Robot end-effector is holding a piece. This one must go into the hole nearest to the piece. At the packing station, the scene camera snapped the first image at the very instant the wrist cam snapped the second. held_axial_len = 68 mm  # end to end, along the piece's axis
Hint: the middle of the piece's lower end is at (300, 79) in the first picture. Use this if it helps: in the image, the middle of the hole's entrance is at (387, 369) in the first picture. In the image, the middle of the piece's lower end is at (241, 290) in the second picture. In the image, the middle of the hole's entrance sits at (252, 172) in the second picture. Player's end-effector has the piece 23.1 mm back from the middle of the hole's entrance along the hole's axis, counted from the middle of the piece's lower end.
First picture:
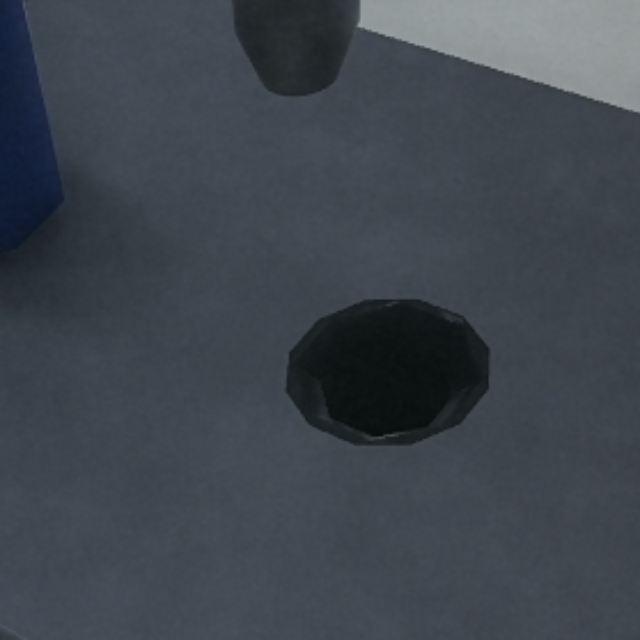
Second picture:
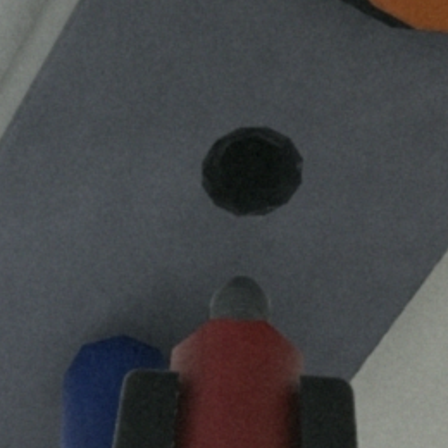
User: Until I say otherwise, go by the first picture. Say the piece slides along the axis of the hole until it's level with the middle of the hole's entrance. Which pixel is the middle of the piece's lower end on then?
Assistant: (314, 335)
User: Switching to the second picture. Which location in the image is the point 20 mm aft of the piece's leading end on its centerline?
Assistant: (236, 381)
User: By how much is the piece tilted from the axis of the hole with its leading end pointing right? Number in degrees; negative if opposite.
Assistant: 7
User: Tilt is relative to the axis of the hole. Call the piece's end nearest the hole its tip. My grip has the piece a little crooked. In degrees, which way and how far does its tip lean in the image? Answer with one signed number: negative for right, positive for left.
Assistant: -7°
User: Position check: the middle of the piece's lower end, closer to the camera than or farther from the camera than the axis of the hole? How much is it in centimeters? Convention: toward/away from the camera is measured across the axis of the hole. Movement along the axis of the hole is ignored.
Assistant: 0.5 cm farther
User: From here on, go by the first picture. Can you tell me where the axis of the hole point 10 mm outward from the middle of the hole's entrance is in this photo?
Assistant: (386, 269)
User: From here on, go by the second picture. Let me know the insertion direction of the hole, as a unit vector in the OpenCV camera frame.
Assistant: [-0.11, -0.46, 0.88]
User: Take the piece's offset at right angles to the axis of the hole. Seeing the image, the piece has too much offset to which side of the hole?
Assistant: The left
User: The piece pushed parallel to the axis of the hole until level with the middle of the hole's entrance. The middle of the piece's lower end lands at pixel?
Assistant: (226, 206)
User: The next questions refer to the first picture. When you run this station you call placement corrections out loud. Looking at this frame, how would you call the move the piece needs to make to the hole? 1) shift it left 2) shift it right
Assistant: 2
